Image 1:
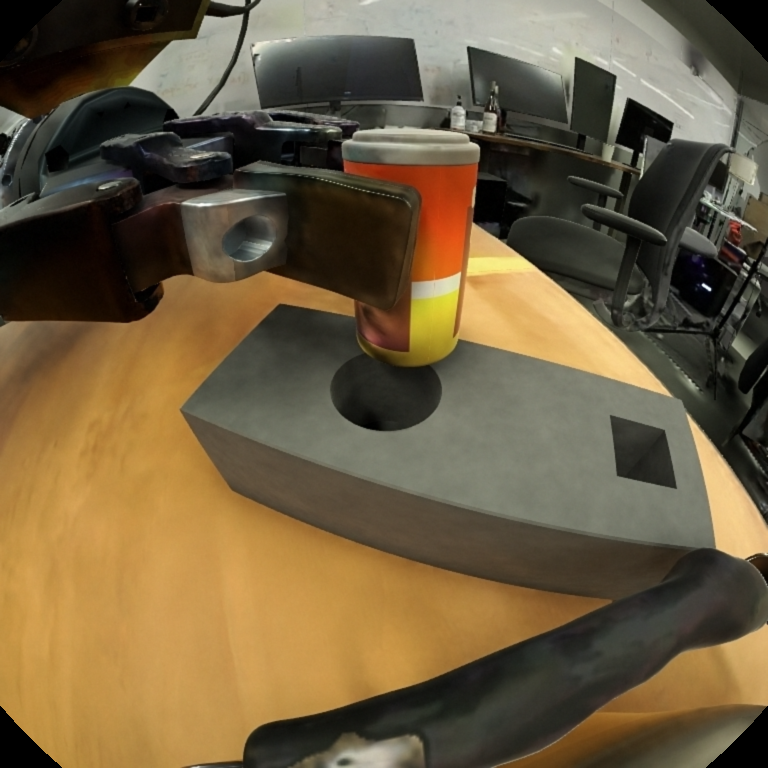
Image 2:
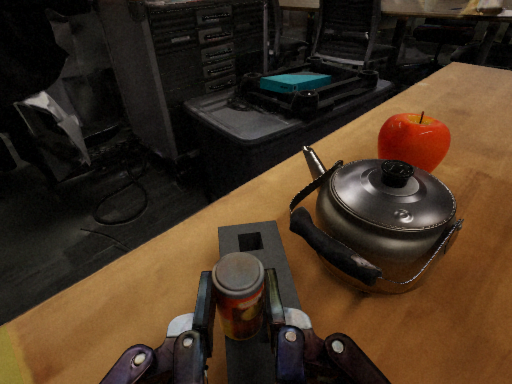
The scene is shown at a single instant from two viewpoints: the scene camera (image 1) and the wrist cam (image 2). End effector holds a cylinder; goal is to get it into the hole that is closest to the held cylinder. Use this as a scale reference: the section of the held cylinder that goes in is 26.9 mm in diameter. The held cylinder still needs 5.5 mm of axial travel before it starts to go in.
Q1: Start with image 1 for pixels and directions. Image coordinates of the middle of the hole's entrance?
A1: [386, 386]
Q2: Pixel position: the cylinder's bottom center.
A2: [407, 334]
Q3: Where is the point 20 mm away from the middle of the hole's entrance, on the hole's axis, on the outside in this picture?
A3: [387, 317]
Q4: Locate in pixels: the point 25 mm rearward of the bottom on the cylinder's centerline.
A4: [409, 246]
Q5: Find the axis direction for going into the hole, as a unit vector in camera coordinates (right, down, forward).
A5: [-0.01, 0.71, 0.71]
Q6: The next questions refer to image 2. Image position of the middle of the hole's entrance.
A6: [264, 321]
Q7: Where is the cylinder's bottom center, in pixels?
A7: [241, 319]
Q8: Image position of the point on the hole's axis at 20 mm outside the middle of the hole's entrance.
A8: [264, 304]
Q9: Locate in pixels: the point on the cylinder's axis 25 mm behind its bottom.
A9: [239, 297]
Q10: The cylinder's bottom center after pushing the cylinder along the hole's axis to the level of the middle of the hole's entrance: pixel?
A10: [241, 323]
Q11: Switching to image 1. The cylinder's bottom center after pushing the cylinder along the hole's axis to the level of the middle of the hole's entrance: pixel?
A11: [406, 350]
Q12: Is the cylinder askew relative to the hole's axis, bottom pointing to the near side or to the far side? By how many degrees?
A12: 0°
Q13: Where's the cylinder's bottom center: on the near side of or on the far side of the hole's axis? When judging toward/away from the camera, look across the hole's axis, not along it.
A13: Far side
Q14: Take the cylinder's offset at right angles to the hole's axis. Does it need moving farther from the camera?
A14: No.
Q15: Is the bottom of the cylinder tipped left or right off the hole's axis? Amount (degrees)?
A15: 1° right
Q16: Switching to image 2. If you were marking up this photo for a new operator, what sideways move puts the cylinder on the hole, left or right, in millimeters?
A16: Right, 14.7 mm
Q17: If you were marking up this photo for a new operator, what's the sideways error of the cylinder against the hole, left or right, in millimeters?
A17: Left, 14.7 mm
